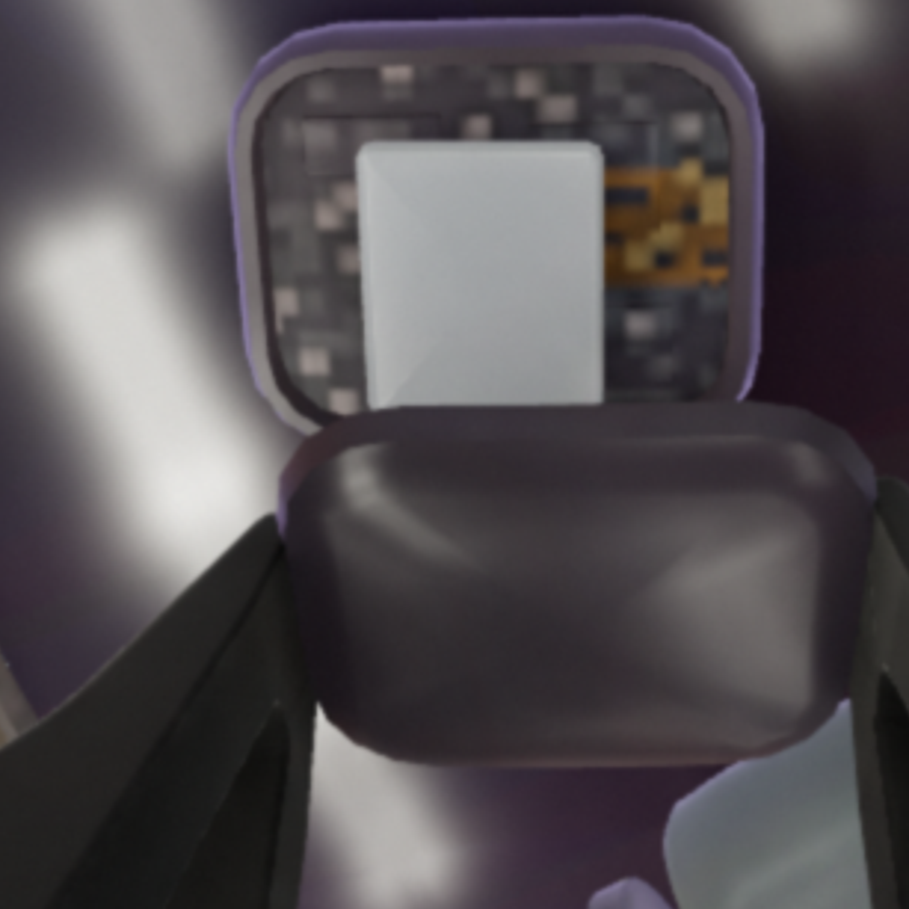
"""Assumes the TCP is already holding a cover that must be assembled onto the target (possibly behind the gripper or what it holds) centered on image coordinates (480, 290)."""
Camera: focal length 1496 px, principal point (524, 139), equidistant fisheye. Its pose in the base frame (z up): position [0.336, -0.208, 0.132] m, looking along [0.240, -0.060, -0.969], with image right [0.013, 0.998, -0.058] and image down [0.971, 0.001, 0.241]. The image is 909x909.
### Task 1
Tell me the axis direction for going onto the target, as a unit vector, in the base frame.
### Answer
[0.00, 0.00, -1.00]

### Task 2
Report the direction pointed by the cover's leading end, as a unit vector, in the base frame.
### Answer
[-0.22, -0.02, -0.97]

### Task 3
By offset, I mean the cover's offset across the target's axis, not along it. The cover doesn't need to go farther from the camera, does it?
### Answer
No, it doesn't.

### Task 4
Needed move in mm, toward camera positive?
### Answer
15.7 mm

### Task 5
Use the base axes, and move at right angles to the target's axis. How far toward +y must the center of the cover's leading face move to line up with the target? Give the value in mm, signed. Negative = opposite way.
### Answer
-8.5

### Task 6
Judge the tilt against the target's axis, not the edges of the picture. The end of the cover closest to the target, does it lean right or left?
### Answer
It leans left.

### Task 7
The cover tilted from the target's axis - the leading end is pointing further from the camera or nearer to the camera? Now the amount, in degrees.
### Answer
Nearer, 13°

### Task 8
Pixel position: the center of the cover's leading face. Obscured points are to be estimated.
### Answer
(578, 589)

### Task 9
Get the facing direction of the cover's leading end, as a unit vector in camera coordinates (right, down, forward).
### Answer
[0.03, -0.45, 0.89]

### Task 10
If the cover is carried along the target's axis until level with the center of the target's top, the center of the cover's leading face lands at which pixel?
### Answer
(584, 476)
